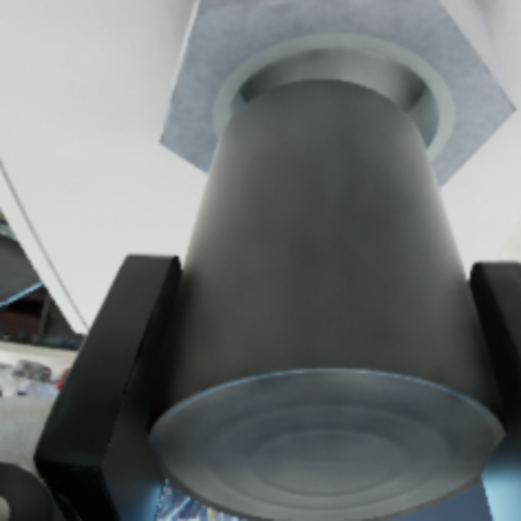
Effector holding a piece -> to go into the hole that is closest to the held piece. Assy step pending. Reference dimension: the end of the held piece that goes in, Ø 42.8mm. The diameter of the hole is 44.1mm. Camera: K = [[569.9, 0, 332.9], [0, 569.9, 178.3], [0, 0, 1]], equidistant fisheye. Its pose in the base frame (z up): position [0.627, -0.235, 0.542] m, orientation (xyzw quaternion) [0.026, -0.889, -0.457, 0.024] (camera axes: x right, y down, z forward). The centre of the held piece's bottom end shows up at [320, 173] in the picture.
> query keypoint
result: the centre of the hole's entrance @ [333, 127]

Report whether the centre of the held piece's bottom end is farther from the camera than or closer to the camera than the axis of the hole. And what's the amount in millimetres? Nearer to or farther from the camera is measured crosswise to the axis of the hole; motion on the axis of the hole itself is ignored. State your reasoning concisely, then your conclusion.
Leading end at [320, 173], hole at [333, 127]
Gap along the axis ≈ 11.3 mm
Pushed straight in, it lands at [320, 130]
Its miss has a component of 2.7 px farther from the camera
Scale that way ≈ 3.1 px/mm
Offset = 2.7 / 3.1 = 0.9 mm
Final answer: farther, 0.9 mm
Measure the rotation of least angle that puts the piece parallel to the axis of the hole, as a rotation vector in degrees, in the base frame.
[-19, -1, 0]
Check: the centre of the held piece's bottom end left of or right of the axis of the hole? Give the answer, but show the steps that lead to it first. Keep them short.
Leading end at [320, 173], hole at [333, 127]
Gap along the axis ≈ 11.3 mm
Pushed straight in, it lands at [320, 130]
Its miss has a component of 13.5 px left
Scale that way ≈ 4.78 px/mm
Offset = 13.5 / 4.78 = 2.8 mm
Final answer: left
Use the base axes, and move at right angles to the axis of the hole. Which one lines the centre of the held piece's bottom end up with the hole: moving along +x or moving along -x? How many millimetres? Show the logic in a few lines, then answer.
Move right ≈ 2.8 mm, along [-1.00, -0.07, 0.00]
Move farther from the camera ≈ -0.9 mm, along [-0.07, 1.00, 0.00]
x: 2.8 × -1.0 + -0.9 × -0.07 = -2.7 mm
Final answer: -x, 2.7 mm
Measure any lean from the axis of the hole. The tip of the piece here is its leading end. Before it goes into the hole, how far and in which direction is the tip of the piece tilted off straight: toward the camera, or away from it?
19° away from the camera
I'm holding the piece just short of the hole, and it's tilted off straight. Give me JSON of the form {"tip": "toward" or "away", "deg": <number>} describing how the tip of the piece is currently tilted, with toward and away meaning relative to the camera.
{"tip": "away", "deg": 19}
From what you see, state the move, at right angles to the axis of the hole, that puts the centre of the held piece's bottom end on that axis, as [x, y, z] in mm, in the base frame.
[-2.8, -1.1, 0.0]
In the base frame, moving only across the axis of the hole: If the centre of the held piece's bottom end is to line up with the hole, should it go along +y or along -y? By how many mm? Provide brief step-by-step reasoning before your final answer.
Move right ≈ 2.8 mm, along [-1.00, -0.07, 0.00]
Move farther from the camera ≈ -0.9 mm, along [-0.07, 1.00, 0.00]
y: 2.8 × -0.07 + -0.9 × 1.0 = -1.1 mm
Final answer: -y, 1.1 mm
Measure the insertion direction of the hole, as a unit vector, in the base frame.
[0.00, 0.00, -1.00]
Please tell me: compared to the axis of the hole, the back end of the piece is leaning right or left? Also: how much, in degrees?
right, 1°
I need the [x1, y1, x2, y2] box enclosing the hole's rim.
[227, 47, 439, 187]
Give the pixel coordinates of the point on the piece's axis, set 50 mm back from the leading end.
[325, 390]
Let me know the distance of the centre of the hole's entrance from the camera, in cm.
11.9 cm
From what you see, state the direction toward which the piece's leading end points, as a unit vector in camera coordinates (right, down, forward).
[-0.03, -0.58, 0.81]
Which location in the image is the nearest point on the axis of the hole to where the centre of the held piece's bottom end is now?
[334, 171]
